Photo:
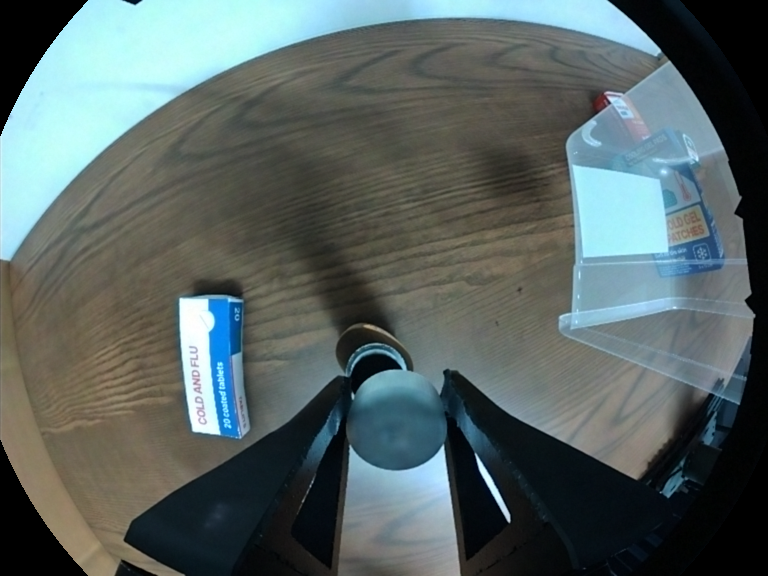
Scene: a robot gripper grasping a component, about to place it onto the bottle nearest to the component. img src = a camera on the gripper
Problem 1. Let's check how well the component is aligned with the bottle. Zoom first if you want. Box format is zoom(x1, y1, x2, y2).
zoom(300, 340, 460, 500)
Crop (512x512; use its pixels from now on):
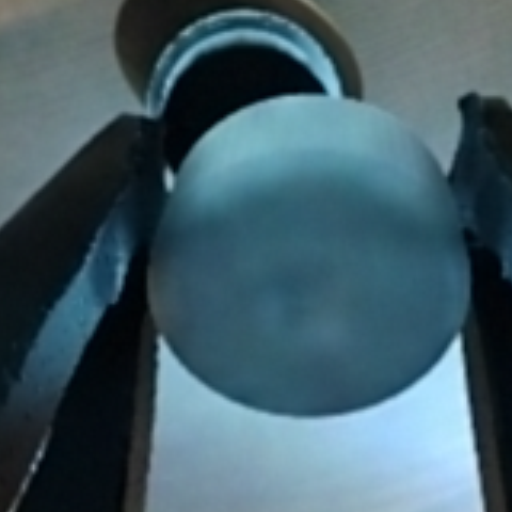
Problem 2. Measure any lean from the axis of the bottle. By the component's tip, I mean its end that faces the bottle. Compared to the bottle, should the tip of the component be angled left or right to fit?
Left.
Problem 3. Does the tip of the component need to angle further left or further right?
Further left
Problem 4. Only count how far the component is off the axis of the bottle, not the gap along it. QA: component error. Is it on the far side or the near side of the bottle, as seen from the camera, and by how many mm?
Far side, 3.4 mm
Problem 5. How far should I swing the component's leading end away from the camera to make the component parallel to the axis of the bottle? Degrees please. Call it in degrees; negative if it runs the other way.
+5
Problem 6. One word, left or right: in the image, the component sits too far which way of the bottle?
right
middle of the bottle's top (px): (247, 132)
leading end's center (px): (310, 227)
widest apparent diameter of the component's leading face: 286 px
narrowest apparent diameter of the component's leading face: 248 px
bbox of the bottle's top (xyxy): [156, 44, 338, 217]
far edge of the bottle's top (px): (265, 215)
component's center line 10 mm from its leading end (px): (309, 272)
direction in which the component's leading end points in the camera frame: [0.05, -0.03, 1.00]
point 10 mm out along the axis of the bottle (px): (250, 152)
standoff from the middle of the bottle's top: 31.4 mm
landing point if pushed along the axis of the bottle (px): (287, 148)
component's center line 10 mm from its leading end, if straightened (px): (321, 263)
